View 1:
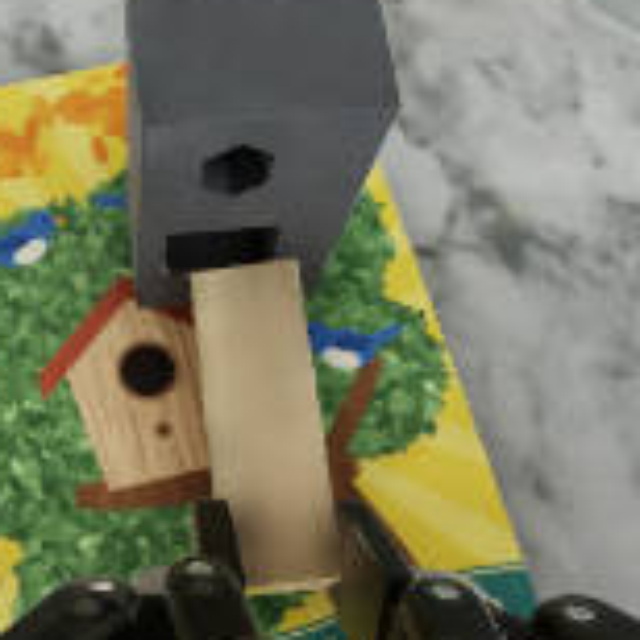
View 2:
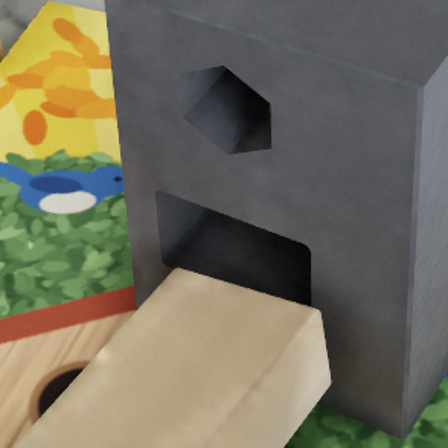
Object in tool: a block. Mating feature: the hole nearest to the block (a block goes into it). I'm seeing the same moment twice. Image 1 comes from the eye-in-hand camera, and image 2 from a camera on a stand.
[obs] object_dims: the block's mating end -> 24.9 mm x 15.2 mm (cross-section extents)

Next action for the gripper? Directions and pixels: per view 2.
Roll the block 8° clockwise, as seen from its back end. Shift the block 0.84 cm left and 0.43 cm towards the camera. Then guide it straight in.
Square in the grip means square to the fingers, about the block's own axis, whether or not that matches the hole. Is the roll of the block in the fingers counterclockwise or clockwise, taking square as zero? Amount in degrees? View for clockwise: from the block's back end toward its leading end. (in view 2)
counterclockwise, 8°
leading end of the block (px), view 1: (242, 280)
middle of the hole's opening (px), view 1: (220, 249)
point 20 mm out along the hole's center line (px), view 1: (231, 328)
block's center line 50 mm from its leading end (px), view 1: (270, 479)
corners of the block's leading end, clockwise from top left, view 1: (189, 272), (296, 256), (292, 289), (193, 303)
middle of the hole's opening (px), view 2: (232, 255)
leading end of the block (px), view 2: (253, 323)
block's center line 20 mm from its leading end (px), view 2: (182, 413)
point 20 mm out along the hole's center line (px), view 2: (162, 345)
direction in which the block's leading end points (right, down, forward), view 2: [0.58, -0.57, 0.58]
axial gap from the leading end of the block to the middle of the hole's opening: 0.43 cm
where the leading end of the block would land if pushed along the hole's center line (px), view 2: (267, 304)
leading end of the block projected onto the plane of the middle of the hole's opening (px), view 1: (240, 264)
